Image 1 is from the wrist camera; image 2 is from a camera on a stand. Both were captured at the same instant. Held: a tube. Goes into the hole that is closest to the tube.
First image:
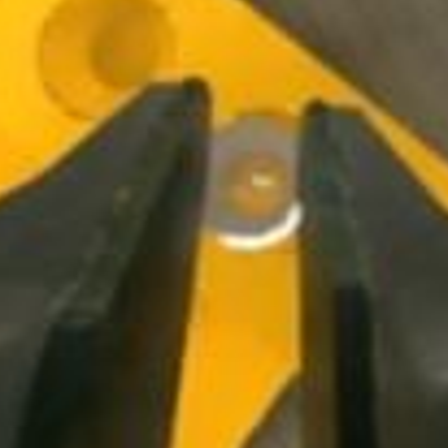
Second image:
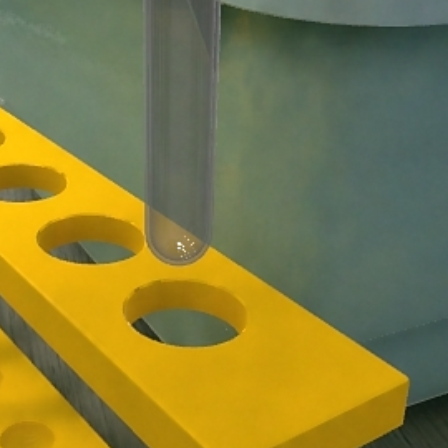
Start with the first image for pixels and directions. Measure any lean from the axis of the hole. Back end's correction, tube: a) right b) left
a
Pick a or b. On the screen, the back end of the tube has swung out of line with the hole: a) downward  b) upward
b
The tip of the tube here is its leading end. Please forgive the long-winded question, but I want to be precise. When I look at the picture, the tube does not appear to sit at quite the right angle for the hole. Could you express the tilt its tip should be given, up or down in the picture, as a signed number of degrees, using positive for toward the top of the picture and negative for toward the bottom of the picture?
+5°
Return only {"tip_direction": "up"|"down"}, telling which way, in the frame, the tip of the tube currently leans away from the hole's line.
{"tip_direction": "down"}
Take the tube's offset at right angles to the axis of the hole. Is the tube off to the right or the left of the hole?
It's off to the left.
